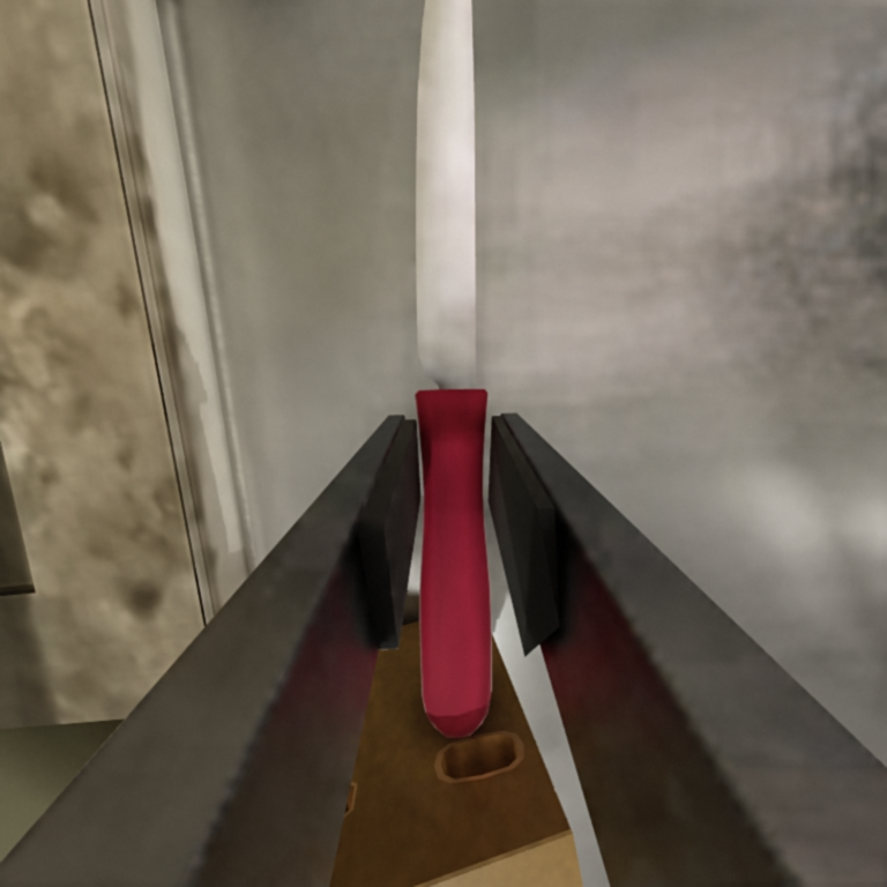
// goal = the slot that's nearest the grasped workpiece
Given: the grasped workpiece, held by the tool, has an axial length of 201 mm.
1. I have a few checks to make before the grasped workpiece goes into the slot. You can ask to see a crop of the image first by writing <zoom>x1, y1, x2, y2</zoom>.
<zoom>180, 440, 570, 830</zoom>
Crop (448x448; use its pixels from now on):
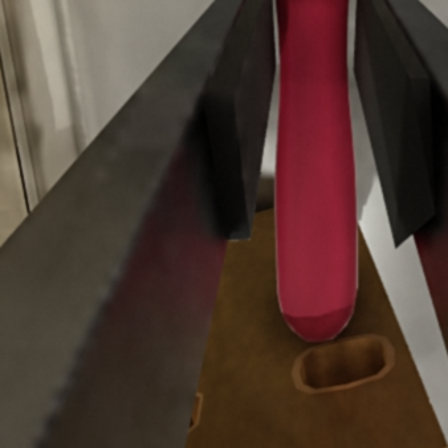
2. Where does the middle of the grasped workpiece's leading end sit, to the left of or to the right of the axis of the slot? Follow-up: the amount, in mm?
left, 4.6 mm
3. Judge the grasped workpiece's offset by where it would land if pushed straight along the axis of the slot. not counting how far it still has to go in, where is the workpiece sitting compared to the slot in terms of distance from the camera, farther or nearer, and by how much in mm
farther, 5.0 mm
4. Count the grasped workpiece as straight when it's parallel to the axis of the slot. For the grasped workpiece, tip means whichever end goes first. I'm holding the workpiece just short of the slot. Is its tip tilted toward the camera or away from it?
Away from the camera.
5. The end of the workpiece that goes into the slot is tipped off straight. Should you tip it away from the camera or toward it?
toward
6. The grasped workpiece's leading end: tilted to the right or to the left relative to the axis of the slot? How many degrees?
left, 9.7°
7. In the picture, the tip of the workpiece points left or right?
left
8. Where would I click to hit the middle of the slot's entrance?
x=343, y=361
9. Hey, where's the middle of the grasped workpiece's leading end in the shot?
x=318, y=332
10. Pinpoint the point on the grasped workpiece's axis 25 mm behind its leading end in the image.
x=317, y=248
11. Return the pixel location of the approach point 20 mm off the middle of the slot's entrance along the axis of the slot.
x=327, y=287
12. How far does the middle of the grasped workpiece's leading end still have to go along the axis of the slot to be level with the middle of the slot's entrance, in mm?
4.0 mm
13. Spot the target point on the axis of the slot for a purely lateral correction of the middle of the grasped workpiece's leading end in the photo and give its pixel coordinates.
x=340, y=347
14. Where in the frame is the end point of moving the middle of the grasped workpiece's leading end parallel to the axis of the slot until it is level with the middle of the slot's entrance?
x=321, y=347
